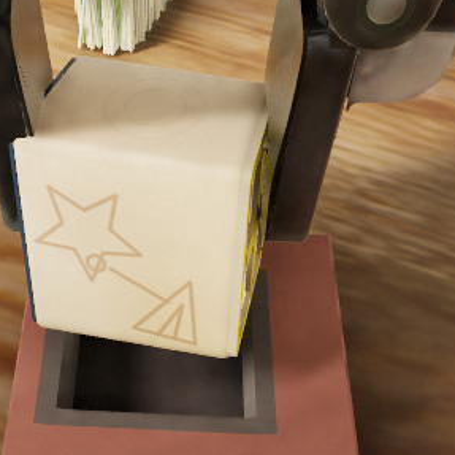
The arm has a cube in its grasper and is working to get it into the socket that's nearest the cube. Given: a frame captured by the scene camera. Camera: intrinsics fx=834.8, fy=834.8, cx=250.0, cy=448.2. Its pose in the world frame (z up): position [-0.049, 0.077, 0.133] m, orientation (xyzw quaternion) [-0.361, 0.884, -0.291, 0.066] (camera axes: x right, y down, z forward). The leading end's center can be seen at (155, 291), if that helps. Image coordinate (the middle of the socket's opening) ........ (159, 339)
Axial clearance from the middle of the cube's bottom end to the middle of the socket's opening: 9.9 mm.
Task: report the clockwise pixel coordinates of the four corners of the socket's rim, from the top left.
(72, 269), (249, 276), (256, 417), (55, 412)
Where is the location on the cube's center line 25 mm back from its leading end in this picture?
(156, 140)
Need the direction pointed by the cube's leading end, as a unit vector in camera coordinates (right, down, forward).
[-0.09, 0.71, 0.70]
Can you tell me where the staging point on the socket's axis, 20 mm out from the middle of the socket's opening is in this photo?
(160, 250)
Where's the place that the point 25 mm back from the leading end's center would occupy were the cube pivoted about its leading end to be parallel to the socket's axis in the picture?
(155, 159)
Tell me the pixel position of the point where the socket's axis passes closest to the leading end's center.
(159, 298)
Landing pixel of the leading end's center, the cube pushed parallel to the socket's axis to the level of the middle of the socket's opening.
(155, 332)
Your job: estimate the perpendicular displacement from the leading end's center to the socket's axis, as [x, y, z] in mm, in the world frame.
[-1.6, 0.5, 0.0]
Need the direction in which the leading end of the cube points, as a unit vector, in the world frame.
[-0.13, 0.14, -0.98]
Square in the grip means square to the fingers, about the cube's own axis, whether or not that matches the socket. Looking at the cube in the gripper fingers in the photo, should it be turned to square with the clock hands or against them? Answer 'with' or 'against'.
against
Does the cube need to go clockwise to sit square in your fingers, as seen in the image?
No
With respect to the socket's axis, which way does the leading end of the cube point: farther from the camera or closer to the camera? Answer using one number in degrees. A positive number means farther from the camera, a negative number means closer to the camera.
-11
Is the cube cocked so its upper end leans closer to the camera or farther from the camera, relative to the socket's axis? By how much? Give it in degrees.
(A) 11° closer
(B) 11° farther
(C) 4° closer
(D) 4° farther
B
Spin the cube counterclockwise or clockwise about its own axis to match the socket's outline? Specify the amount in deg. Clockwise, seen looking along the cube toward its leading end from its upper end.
Counterclockwise, 11°
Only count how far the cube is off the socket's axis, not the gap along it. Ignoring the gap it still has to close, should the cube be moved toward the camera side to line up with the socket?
Yes
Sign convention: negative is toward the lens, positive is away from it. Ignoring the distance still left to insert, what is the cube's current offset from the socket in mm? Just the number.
1.5
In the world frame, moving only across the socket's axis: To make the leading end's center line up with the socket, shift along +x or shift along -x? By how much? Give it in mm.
-x, 1.6 mm
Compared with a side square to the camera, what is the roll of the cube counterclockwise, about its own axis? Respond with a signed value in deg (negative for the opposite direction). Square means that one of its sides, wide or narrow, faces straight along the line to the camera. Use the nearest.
-12
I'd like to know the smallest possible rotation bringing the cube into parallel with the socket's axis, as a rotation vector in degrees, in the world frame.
[-8, -8, 0]
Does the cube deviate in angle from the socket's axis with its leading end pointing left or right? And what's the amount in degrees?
0°
